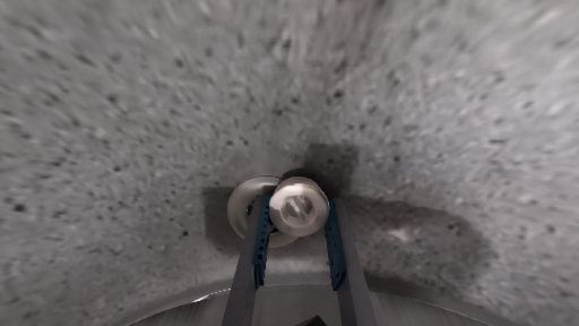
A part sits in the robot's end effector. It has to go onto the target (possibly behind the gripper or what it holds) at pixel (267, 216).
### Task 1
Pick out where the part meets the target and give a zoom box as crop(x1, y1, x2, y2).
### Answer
crop(210, 0, 470, 260)
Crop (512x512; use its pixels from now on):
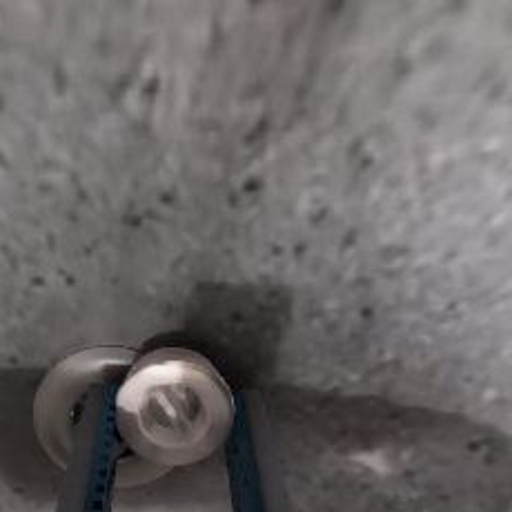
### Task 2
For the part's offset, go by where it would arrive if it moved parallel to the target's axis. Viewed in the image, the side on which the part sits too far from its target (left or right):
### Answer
Right
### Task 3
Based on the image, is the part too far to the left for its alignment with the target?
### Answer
No
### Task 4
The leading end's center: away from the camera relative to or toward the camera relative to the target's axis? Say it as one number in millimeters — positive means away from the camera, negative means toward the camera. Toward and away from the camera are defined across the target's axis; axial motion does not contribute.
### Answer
-17.3
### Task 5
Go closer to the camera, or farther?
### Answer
Farther.
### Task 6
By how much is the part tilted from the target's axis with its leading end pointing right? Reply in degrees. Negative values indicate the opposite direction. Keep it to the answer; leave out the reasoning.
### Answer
-0.4
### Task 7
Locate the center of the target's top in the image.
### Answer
(112, 424)
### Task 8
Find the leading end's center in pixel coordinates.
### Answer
(173, 390)
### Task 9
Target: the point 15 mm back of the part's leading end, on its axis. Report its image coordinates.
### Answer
(174, 414)
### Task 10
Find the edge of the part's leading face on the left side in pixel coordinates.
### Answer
(125, 384)
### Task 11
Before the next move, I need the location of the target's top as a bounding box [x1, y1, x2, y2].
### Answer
[36, 355, 189, 486]
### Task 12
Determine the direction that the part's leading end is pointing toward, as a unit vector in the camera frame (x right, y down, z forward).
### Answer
[0.03, -0.30, 0.95]
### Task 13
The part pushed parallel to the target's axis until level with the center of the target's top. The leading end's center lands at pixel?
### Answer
(173, 388)
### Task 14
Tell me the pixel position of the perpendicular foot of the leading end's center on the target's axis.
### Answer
(112, 427)
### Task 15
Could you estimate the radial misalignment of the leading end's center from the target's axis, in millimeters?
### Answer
25.8 mm
